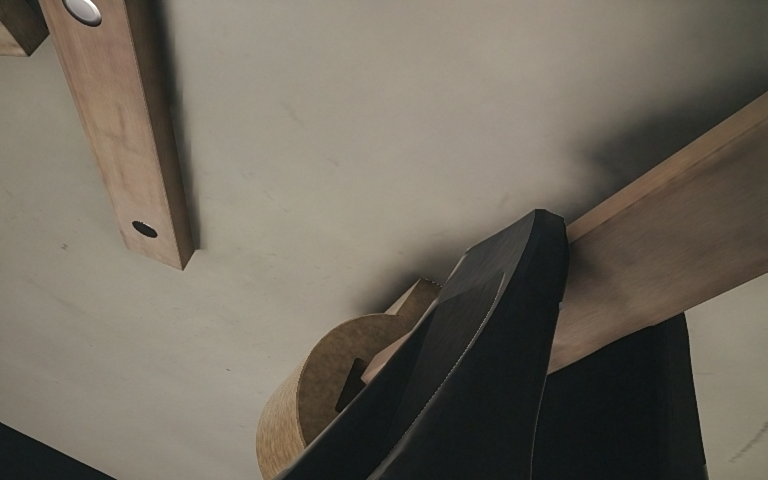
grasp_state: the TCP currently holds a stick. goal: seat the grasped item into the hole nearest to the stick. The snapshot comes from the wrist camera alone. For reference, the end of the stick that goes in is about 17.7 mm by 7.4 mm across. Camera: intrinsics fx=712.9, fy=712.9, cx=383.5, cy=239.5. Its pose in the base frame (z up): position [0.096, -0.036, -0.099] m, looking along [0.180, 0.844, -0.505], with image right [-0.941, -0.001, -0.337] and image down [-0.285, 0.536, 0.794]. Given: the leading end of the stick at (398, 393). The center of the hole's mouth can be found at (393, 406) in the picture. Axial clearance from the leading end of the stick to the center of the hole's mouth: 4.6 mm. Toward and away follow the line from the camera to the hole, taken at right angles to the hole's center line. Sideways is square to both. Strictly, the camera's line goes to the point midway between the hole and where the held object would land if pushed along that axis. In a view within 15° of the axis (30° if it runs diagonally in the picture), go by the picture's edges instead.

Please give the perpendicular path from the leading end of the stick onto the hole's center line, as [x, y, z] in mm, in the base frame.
[-1.0, 0.4, 1.4]
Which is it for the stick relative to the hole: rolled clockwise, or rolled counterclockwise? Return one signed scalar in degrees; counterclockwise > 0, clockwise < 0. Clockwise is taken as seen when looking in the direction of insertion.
-13
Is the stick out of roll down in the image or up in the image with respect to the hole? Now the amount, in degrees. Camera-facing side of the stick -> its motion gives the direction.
Up, 13°
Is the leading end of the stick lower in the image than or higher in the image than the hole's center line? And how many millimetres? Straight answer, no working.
Higher, 1.7 mm
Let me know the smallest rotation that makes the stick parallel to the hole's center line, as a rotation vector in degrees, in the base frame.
[-8, 3, 8]
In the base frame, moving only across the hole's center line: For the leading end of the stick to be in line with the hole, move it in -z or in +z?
+z
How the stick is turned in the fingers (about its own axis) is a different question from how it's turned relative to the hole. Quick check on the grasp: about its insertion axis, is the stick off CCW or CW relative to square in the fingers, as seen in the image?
CW
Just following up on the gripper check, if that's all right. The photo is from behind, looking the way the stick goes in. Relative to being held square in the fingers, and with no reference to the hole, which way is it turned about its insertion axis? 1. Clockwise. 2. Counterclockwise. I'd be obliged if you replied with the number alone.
1
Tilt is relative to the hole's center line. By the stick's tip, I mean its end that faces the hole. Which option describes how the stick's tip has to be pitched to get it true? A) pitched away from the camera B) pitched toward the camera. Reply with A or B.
A
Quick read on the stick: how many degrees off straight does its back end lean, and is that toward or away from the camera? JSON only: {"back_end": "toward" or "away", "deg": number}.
{"back_end": "away", "deg": 12}
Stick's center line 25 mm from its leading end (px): (468, 353)
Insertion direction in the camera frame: [-0.33, 0.40, 0.85]
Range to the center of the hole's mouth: 15.7 cm
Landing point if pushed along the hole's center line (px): (391, 398)
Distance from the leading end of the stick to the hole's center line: 1.8 mm
